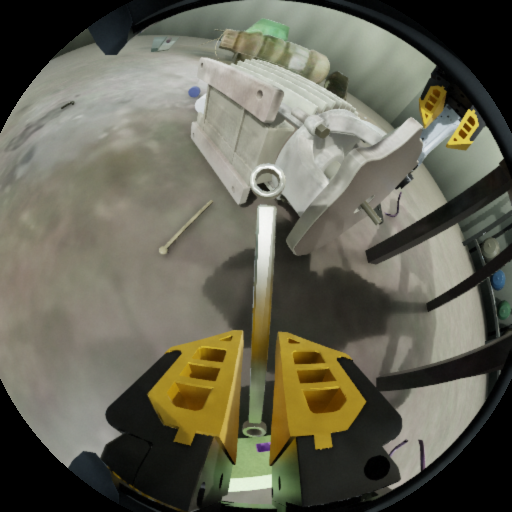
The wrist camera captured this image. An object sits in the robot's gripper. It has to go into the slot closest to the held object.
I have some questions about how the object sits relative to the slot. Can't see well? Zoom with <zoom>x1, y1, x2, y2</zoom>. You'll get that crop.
<zoom>190, 390, 290, 490</zoom>
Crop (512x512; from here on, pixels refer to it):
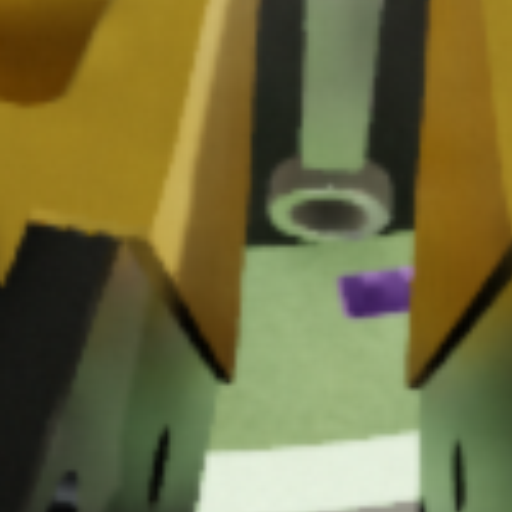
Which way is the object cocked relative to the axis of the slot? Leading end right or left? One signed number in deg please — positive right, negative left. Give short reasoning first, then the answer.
Leading end at [327, 226]
30 mm back along its center line: [336, 112]
If it were straight, that would be at [338, 113]
The difference has a component of 2.4 px left
At about 8.29 px/mm, that's 2.4 / 8.29 = 0.3 mm
Its back end leans asin(0.3 / 30) = 1° that way, so its leading end points right
=> 1
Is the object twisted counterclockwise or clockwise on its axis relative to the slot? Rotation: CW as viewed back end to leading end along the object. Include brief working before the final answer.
Across its leading end, its midline runs from [294, 223] to [361, 227]
Matched to the slot, that would run from [294, 229] to [361, 222]
So it's rolled about 12° clockwise
=> Clockwise
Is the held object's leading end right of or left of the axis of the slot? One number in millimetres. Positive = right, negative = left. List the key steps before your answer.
Leading end at [327, 226], slot at [403, 289]
Gap along the axis ≈ 10.6 mm
Pushed straight in, it lands at [324, 257]
Its miss has a component of 83.4 px left
Scale that way ≈ 6.98 px/mm
Offset = 83.4 / 6.98 = 11.9 mm
=> -11.9
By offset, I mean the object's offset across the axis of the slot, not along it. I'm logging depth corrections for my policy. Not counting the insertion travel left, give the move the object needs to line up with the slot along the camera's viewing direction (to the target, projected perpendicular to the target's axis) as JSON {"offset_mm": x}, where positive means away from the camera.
{"offset_mm": -4.3}
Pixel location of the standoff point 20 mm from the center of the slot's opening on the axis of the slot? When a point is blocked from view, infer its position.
[417, 229]
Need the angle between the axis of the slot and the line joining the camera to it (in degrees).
27
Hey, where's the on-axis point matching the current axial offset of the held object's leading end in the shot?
[410, 259]
